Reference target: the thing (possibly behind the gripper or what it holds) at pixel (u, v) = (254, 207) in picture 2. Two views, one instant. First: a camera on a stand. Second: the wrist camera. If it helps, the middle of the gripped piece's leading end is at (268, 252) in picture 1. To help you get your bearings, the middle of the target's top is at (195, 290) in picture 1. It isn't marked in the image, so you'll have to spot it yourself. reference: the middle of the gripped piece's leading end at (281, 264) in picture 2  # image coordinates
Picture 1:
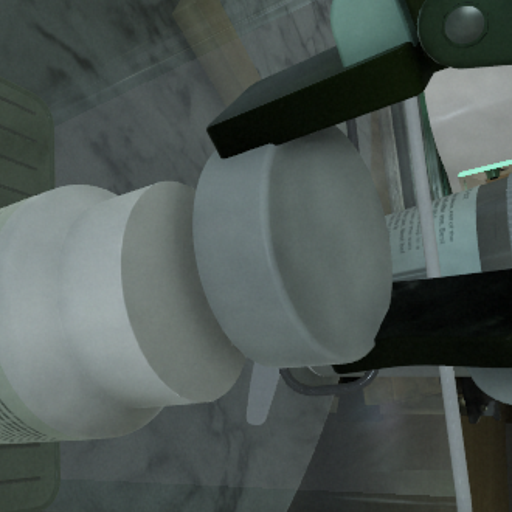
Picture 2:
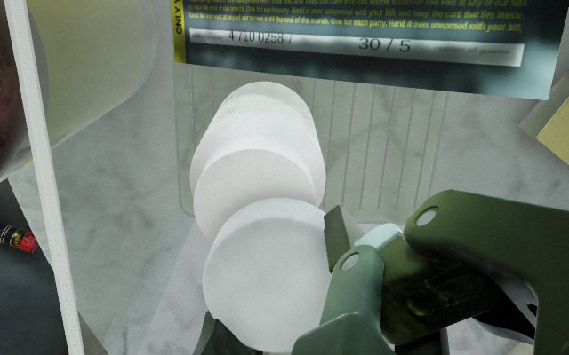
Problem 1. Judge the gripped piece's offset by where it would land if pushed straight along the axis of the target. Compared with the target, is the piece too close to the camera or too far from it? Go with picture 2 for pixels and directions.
Too far
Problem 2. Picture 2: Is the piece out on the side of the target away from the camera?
Yes
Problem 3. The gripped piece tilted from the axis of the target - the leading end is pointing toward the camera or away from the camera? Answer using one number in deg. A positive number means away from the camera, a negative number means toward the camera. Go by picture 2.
+6
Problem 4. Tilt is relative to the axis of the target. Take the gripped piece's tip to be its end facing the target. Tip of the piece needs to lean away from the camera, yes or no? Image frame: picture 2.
No
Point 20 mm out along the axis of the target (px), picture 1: (295, 269)
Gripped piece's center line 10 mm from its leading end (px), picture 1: (312, 242)
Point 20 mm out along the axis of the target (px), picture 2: (251, 238)
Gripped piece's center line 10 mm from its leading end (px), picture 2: (279, 279)
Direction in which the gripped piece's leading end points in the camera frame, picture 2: [0.03, -0.27, 0.96]
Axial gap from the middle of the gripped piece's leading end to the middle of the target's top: 6.4 mm
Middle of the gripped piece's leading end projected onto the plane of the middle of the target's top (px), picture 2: (281, 254)
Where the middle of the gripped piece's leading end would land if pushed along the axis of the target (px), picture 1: (241, 258)
